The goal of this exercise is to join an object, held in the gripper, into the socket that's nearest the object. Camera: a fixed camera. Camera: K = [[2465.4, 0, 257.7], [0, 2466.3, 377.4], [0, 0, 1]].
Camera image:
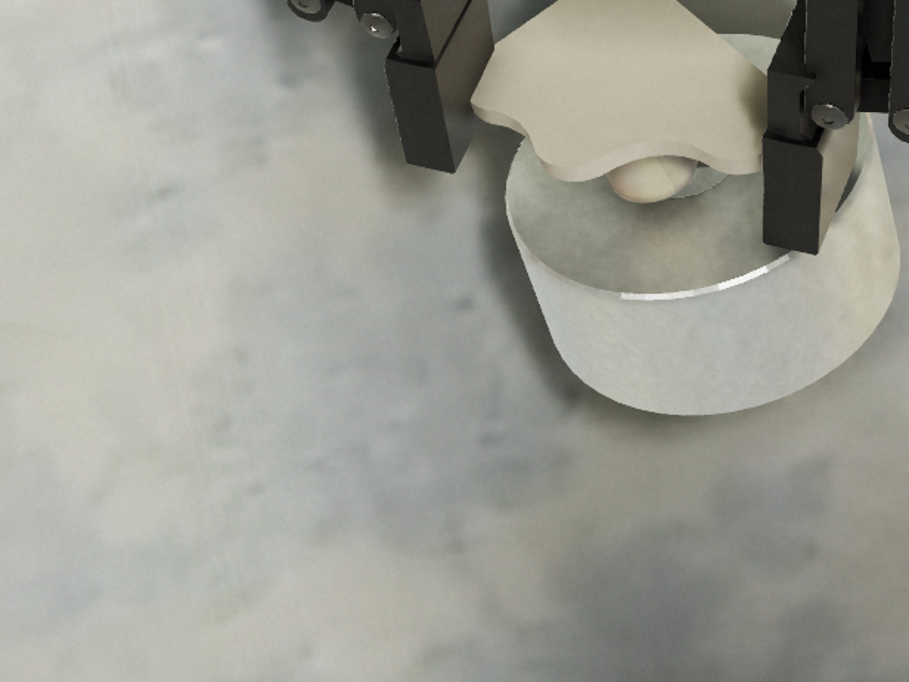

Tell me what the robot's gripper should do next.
Swing the object's rear end 3° to the right and 3° further from the camera, pivoting on its leading end. Move the object 4.2 mm to the right and 4.3 mm further from the camera. Then slide it straight in.
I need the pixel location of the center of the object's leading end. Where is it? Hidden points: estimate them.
[658, 179]
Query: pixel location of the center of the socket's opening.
[684, 158]
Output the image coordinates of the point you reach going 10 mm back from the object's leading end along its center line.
[638, 131]
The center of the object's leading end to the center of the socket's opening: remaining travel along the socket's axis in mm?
1.8 mm
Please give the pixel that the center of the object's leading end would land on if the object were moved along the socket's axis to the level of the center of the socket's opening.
[660, 188]
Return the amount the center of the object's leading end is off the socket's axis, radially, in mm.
6.0
